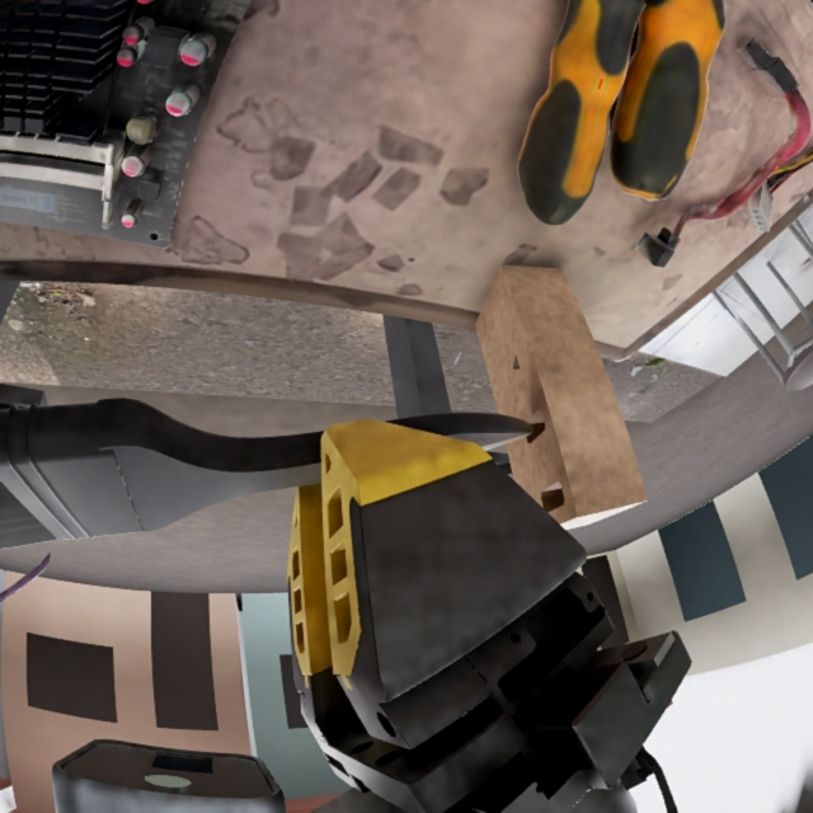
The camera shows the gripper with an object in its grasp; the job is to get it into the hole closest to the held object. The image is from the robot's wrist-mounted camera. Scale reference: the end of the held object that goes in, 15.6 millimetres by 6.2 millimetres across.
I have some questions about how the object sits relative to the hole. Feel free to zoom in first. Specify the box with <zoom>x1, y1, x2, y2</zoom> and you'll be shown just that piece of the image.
<zoom>420, 350, 580, 510</zoom>
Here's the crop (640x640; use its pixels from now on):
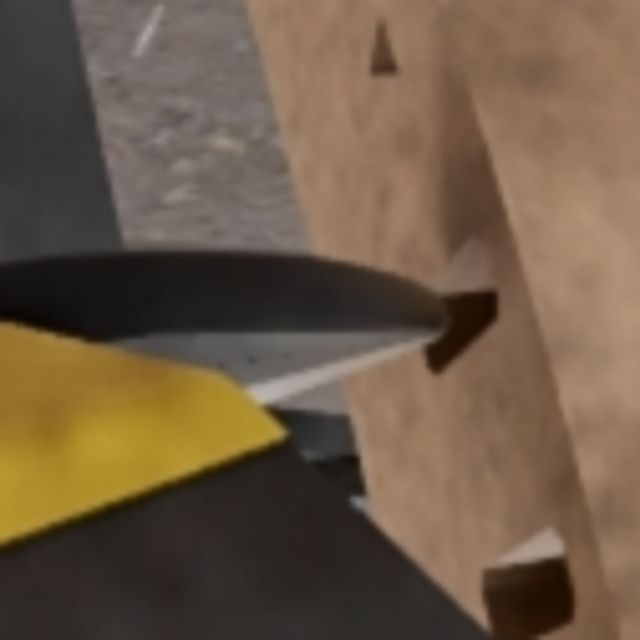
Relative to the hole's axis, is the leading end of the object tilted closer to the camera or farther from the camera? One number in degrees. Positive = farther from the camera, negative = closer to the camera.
23
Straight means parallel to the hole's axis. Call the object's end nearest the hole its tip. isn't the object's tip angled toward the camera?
no
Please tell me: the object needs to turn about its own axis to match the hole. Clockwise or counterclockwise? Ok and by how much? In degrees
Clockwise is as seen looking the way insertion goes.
Clockwise, 5°
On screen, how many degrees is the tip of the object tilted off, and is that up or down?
2°, up
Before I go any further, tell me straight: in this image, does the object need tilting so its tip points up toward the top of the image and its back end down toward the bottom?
No
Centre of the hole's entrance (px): [454, 308]
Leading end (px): [436, 311]
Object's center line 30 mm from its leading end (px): [233, 344]
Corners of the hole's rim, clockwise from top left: [478, 229], [503, 315], [431, 382], [411, 302]
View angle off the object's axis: 40°
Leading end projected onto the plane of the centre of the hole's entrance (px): [454, 310]
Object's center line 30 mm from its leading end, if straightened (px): [169, 338]
